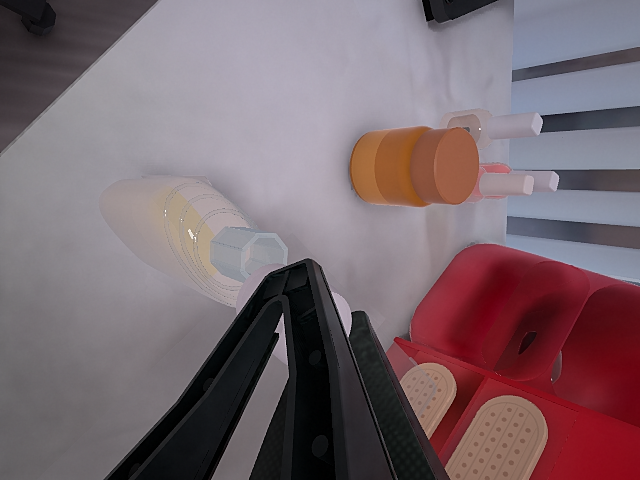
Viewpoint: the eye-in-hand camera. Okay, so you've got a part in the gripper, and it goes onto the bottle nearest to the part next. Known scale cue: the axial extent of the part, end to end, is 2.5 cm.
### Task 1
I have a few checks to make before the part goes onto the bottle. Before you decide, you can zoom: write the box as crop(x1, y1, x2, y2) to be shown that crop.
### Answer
crop(180, 210, 390, 420)
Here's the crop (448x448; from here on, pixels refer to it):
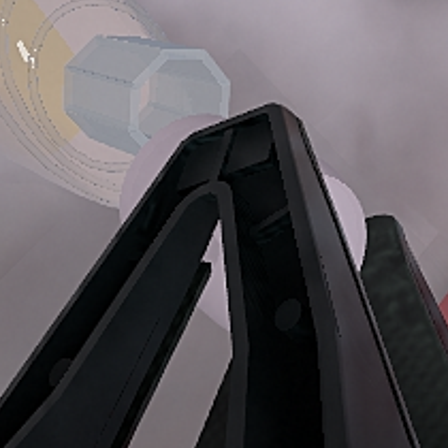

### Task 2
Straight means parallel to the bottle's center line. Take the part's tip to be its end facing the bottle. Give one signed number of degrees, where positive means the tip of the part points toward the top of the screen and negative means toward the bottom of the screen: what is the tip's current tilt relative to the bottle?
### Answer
5

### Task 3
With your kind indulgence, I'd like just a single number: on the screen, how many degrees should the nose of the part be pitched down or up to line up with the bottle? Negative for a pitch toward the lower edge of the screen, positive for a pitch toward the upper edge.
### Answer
-5°

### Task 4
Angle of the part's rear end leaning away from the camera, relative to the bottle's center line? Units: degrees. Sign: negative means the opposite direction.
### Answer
-1

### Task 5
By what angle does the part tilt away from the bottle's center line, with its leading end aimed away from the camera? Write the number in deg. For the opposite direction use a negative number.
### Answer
1

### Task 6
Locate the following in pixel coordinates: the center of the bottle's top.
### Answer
(181, 106)

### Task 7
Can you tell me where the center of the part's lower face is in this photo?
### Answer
(194, 193)

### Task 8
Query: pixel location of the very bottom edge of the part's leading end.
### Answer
(162, 269)

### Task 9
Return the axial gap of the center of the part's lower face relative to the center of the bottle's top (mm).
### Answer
7.1 mm

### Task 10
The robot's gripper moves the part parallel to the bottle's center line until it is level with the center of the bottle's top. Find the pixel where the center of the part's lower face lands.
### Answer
(166, 181)
